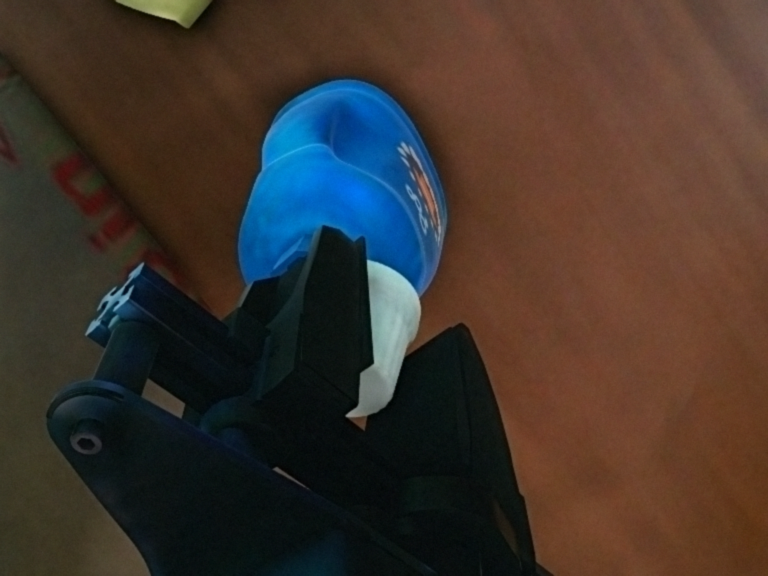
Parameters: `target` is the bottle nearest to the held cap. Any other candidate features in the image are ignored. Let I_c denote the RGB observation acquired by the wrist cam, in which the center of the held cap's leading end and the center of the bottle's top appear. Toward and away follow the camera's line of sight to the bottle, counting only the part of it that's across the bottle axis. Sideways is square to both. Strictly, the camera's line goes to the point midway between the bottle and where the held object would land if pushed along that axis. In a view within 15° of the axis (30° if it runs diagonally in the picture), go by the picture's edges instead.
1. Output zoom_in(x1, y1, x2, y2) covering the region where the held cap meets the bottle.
zoom_in(220, 180, 510, 470)
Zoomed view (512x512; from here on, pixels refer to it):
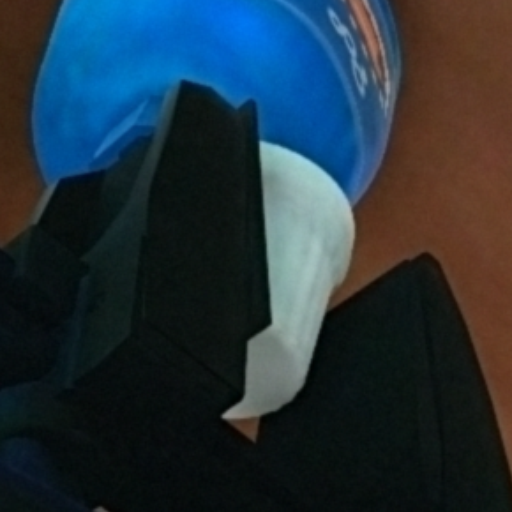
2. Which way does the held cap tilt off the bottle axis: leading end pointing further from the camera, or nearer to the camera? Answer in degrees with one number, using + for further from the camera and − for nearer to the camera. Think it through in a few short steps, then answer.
Leading end at [250, 213]
10 mm back along its center line: [235, 274]
If it were straight, that would be at [240, 245]
The difference has a component of 31.9 px further from the camera
At about 7.93 px/mm, that's 31.9 / 7.93 = 4.0 mm
Its tail end leans asin(4.0 / 10) = 24° that way, so its leading end points nearer to the camera
=> -24
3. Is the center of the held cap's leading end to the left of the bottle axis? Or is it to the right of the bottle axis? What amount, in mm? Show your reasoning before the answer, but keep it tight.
Leading end at [250, 213], bottle at [164, 199]
Gap along the axis ≈ 5.7 mm
Pushed straight on, it lands at [254, 197]
Its miss has a component of 84.1 px to the right
Scale that way ≈ 7.99 px/mm
Offset = 84.1 / 7.99 = 10.5 mm
=> 10.5 mm right
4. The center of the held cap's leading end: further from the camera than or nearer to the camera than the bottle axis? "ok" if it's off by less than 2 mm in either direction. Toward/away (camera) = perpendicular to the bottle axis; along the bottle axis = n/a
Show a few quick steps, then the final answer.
Leading end at [250, 213], bottle at [164, 199]
Gap along the axis ≈ 5.7 mm
Pushed straight on, it lands at [254, 197]
Its miss has a component of 33.8 px nearer to the camera
Scale that way ≈ 7.4 px/mm
Offset = 33.8 / 7.4 = 4.6 mm
=> nearer
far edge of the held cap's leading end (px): [220, 278]
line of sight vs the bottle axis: 23°
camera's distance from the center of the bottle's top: 18.1 cm
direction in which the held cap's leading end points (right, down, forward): [0.15, -0.69, 0.71]
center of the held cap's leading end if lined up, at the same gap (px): [156, 215]
